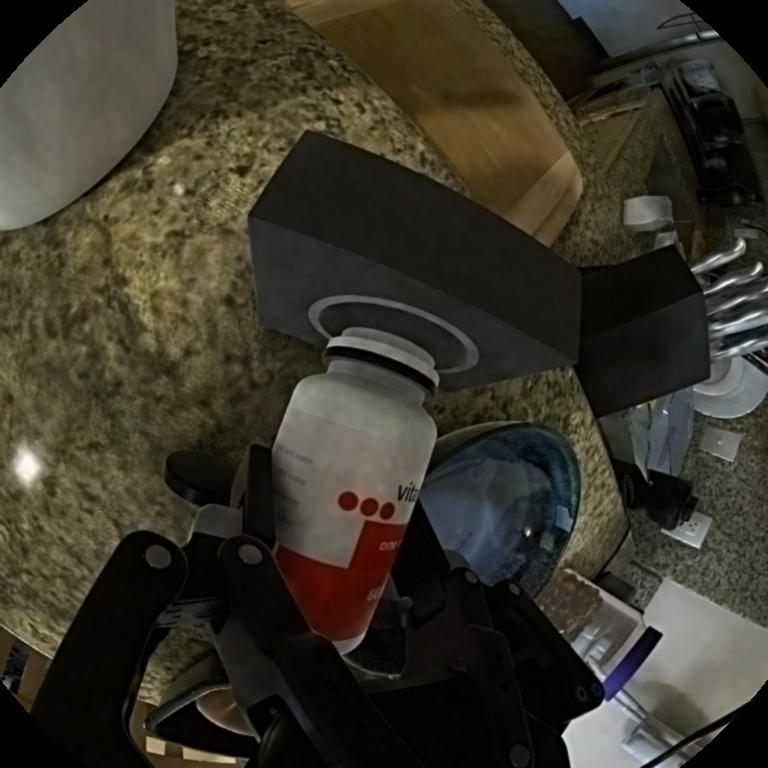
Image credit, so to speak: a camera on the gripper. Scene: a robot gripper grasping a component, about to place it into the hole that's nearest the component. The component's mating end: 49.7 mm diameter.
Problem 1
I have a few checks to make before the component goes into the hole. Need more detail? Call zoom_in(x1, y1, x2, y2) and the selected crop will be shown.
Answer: zoom_in(130, 230, 560, 660)
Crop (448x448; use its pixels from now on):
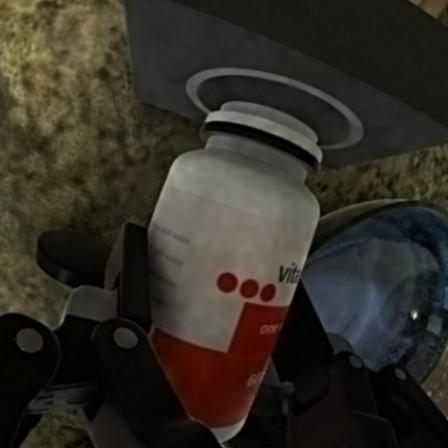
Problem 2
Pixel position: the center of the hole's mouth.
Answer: (272, 115)
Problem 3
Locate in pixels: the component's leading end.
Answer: (268, 125)
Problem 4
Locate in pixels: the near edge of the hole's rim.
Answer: (282, 82)
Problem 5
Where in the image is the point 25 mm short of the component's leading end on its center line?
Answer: (243, 195)
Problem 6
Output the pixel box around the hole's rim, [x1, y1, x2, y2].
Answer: [196, 74, 352, 145]
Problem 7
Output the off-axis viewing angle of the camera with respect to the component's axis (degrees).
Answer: 73
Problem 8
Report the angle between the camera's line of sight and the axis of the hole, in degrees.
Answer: 70
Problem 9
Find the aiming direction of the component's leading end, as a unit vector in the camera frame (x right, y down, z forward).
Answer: [0.32, -0.93, 0.20]
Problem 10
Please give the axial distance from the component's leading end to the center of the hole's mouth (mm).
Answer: 2
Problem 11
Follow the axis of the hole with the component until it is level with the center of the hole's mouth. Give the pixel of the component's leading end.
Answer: (270, 119)
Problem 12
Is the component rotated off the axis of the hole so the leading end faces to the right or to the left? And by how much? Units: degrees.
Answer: 3° right
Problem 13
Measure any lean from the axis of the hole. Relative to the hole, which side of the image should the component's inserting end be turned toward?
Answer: Left
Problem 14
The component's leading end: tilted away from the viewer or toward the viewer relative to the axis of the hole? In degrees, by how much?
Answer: 1° toward
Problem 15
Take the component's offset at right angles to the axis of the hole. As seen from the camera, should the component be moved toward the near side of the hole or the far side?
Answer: near
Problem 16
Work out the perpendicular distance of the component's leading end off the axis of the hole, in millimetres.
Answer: 4
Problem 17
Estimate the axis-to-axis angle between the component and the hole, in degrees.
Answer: 3
